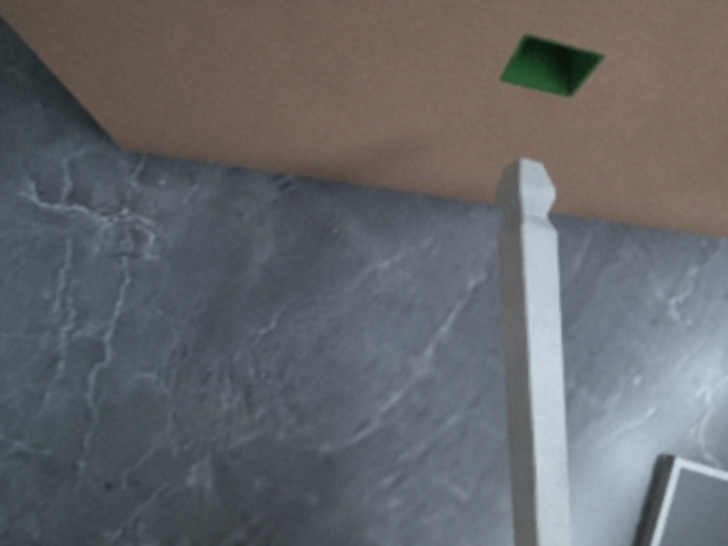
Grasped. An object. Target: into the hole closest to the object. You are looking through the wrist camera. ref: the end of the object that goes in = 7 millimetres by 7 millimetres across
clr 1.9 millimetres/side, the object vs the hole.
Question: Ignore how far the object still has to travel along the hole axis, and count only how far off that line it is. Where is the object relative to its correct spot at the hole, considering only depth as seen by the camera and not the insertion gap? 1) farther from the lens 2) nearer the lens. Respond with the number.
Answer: 1

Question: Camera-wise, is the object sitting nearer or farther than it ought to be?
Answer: farther

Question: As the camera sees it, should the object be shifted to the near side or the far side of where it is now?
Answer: the near side

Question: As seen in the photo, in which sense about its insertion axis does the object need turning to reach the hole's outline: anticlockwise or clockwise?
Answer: anticlockwise

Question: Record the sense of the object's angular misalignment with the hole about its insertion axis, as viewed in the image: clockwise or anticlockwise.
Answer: clockwise

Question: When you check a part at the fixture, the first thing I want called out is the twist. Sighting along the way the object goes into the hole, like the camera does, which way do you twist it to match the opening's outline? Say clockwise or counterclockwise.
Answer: counterclockwise

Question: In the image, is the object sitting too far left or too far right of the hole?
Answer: Left

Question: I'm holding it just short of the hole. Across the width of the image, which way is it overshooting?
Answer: To the left.

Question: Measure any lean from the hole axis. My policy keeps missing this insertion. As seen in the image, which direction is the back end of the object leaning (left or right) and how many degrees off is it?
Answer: Right, 4 degrees
